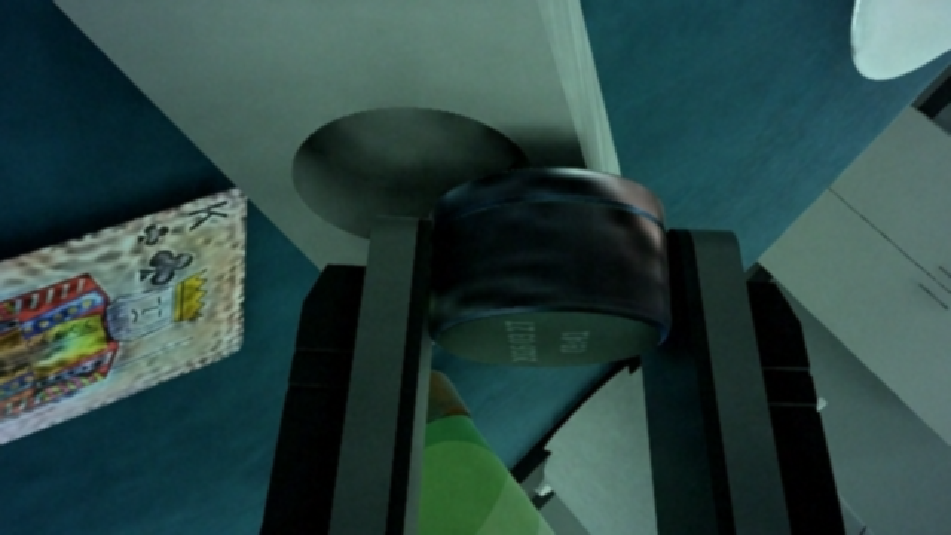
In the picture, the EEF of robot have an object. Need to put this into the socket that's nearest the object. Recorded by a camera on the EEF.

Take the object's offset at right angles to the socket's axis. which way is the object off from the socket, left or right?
right

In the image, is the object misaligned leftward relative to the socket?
No

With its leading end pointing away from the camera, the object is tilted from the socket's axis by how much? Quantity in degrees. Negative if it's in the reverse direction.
-9

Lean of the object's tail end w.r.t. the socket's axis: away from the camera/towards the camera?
away

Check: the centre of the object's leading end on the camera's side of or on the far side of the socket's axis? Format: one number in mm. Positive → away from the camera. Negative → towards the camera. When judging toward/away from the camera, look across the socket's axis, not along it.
1.3

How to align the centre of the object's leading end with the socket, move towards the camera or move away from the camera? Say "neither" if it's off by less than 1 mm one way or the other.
towards
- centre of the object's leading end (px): (545, 219)
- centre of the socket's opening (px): (414, 186)
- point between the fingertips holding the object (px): (545, 308)
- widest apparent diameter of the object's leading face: 235 px
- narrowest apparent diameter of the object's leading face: 92 px
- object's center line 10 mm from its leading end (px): (547, 296)
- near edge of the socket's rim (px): (405, 107)
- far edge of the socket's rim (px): (421, 246)
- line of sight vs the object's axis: 67°
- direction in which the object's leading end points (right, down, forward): [0.01, -0.94, 0.34]
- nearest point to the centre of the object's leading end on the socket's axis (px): (413, 212)
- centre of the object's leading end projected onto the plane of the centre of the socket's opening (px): (544, 193)
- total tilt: 9°
